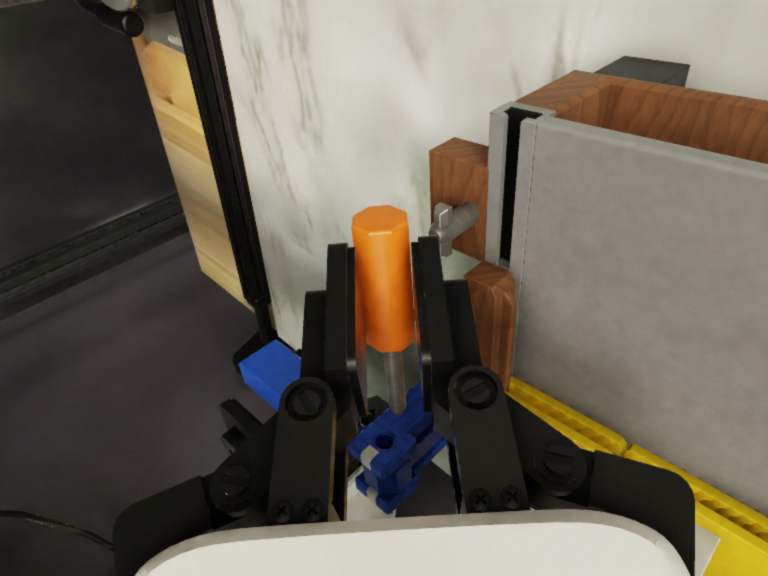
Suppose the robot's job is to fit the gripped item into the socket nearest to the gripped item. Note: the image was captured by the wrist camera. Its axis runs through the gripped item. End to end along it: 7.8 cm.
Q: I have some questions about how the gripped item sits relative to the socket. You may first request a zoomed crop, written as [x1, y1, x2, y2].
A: [330, 350, 460, 480]
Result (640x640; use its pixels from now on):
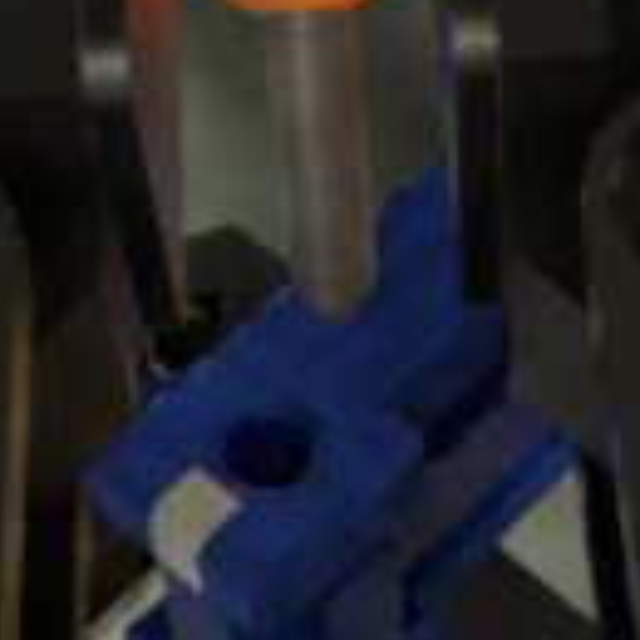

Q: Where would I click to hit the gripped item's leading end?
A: (336, 308)

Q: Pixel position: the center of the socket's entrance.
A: (265, 443)

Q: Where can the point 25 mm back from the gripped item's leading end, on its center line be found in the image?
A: (312, 55)

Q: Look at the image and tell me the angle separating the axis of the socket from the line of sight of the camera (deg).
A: 37.2°

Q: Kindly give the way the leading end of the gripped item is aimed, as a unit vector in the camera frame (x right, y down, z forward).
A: [0.08, 0.80, 0.60]

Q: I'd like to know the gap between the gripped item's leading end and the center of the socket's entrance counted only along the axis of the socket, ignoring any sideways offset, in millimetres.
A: 16 mm

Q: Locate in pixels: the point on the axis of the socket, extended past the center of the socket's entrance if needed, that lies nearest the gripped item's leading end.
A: (249, 299)

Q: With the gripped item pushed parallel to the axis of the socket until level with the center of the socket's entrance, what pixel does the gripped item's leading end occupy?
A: (348, 452)

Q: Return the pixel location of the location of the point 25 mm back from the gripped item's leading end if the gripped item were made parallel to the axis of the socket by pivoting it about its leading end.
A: (316, 58)

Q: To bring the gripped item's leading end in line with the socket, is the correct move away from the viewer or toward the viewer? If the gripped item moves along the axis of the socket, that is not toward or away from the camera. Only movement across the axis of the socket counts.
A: away

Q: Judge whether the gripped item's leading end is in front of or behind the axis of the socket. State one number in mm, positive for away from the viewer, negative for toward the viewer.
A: -2
